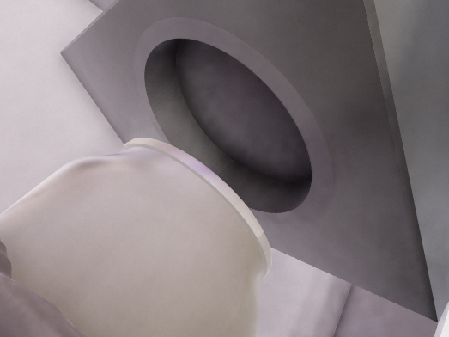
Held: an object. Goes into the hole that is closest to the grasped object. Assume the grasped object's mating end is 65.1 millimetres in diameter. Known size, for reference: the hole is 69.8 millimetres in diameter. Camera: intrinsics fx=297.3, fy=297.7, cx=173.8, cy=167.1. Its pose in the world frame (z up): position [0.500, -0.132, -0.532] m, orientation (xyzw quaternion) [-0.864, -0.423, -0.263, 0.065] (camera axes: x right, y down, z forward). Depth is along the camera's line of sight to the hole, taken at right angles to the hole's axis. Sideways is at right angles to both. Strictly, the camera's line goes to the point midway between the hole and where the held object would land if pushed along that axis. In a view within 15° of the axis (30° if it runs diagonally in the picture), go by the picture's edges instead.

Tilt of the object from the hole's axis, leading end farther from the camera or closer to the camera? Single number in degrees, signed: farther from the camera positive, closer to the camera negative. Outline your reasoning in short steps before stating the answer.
If it were straight, the object would be seen about 74° from end-on
It's seen about 68° from end-on
Its tail end leans 74 - 68 = 6° closer to the camera, so its leading end points farther from the camera
Answer: 6
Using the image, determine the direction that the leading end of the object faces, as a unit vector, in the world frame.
[0.01, 0.99, -0.10]
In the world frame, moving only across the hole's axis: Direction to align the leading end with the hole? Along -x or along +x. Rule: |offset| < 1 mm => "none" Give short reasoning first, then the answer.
Move down in the image ≈ -11.4 mm, along [0.87, 0.00, 0.50]
Move farther from the camera ≈ 3.9 mm, along [0.50, 0.00, -0.87]
x: -11.4 × 0.87 + 3.9 × 0.5 = -8.0 mm
Answer: -x
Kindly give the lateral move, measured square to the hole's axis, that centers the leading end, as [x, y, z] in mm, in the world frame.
[-7.9, 0.0, -9.0]
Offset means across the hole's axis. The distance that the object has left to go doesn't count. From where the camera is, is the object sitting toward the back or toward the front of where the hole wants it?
front
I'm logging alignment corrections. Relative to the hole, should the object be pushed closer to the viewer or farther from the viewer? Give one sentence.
It should be pushed farther from the viewer.
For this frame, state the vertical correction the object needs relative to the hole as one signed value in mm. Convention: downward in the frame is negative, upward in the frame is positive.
+11.4 mm
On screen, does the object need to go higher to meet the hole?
Yes
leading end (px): [189, 210]
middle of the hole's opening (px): [214, 137]
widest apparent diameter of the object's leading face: 190 px
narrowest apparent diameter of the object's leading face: 73 px
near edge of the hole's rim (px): [262, 80]
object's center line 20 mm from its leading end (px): [143, 261]
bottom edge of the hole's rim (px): [287, 211]
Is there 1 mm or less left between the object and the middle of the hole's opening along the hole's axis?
no
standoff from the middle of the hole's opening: 25.4 mm
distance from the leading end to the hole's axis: 12.0 mm
